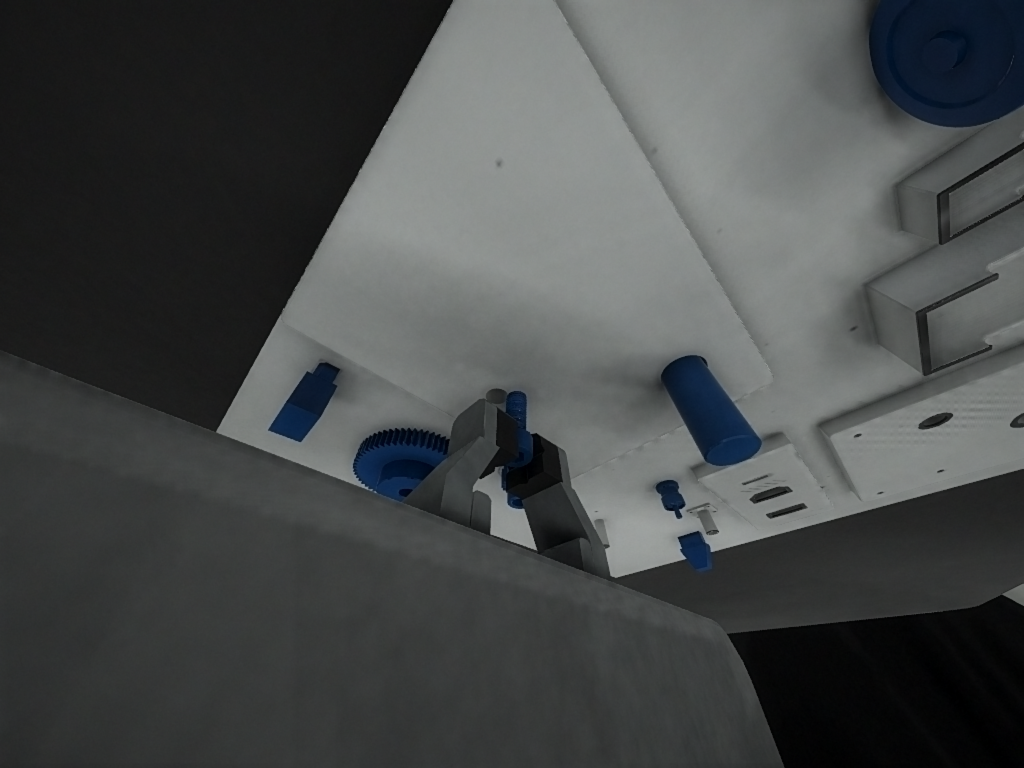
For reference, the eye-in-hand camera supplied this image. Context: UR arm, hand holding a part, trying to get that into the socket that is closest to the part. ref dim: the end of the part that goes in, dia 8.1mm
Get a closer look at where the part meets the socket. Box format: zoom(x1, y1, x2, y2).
zoom(450, 340, 560, 450)
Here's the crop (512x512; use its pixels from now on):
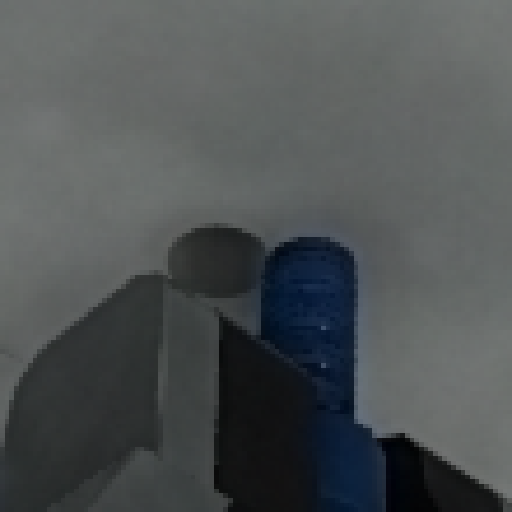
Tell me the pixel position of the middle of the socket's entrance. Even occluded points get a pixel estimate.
(218, 264)
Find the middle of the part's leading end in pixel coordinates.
(310, 268)
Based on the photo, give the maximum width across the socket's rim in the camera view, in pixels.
103 px
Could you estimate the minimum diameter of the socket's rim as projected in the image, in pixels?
71 px
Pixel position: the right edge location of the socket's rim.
(270, 263)
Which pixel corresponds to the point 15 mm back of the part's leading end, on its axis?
(304, 403)
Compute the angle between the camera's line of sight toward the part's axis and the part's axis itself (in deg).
45 deg
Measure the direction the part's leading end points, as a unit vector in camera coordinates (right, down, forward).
[0.04, -0.68, 0.73]
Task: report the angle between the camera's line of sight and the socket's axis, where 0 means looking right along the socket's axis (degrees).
46 deg
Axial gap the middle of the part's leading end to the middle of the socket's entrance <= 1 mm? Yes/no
Yes
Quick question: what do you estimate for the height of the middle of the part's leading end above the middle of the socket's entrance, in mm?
1 mm
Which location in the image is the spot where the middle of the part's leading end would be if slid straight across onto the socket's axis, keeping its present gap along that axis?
(218, 271)
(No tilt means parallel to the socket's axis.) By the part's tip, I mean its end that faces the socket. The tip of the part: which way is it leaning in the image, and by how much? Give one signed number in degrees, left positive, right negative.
-4°
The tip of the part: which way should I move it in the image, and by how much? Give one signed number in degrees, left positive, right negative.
4°
